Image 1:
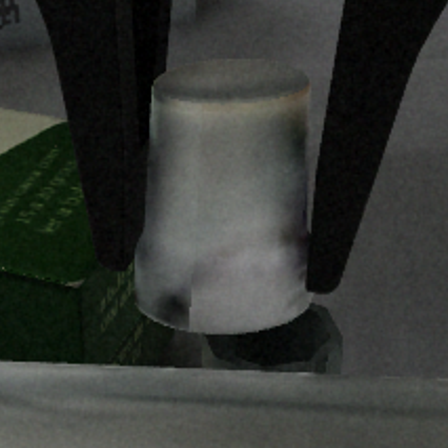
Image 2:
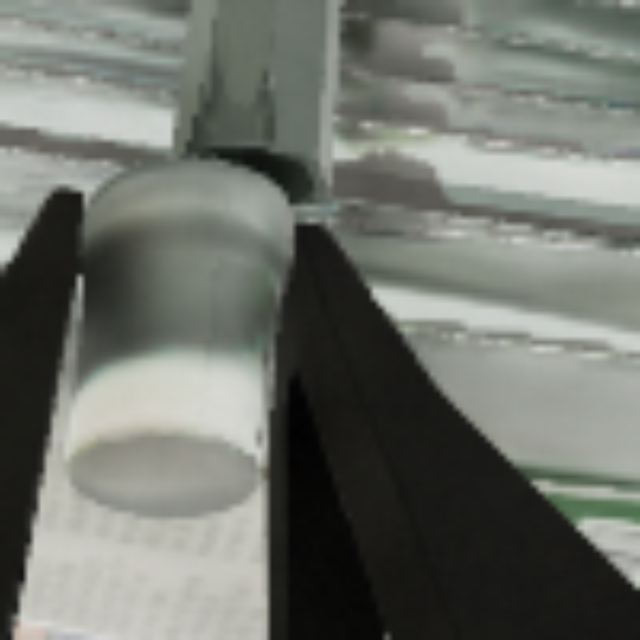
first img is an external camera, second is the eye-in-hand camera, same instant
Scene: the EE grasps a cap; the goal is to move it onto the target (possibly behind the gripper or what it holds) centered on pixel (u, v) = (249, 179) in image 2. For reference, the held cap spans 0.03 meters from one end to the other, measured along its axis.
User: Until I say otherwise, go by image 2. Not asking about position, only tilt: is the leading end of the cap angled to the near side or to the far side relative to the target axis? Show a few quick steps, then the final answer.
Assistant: Leading end at (188, 214)
20 mm back along its center line: (172, 384)
If it were straight, that would be at (167, 400)
The difference has a component of 13.3 px to the near side
At about 3.7 px/mm, that's 13.3 / 3.7 = 3.6 mm
Its tail end leans asin(3.6 / 20) = 10° that way, so its leading end points to the far side
Answer: far side
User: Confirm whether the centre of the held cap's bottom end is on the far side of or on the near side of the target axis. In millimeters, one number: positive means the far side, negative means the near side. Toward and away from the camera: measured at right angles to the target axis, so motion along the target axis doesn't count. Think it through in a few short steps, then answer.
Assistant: Image 2: leading end at (188, 214), target at (249, 179)
Image 1: leading end at (222, 300), target at (271, 330)
Let g be the gap along the axis, d the offset away from image 2's camera, and s the offset to the right in image 2
s ≈ -6.1 mm
In image 2 it looks 4.3 mm out along the axis: 0.88 g + 0.47 d + 0.01 s = 4.3
In image 1 it looks 3.7 mm out along the axis: 0.79 g - 0.61 d = 3.7
Solving: g = 4.8 mm, d = 0.2 mm
Answer: 0.2
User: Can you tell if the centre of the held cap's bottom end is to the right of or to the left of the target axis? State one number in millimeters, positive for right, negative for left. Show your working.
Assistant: Leading end at (188, 214), target at (249, 179)
Gap along the axis ≈ 4.8 mm
Pushed straight on, it lands at (192, 173)
Its miss has a component of 57.2 px left
Scale that way ≈ 9.32 px/mm
Offset = 57.2 / 9.32 = 6.1 mm
Answer: -6.1
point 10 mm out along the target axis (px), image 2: (242, 265)
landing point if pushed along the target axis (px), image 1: (221, 329)
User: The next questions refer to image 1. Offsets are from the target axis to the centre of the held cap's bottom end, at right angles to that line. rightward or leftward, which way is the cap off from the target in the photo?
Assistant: leftward
